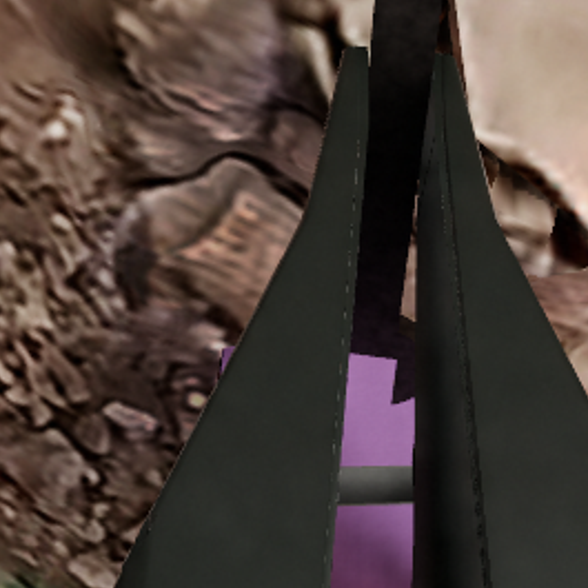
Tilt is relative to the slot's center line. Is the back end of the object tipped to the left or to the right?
right
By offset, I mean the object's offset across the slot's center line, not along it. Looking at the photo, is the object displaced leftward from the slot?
No
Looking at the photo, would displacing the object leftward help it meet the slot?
Yes
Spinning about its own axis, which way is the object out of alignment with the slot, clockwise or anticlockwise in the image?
It's out clockwise.
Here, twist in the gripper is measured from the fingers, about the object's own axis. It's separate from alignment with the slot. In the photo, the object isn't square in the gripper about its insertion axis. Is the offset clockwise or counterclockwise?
Clockwise
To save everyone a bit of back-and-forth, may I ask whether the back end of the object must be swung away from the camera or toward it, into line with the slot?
Away
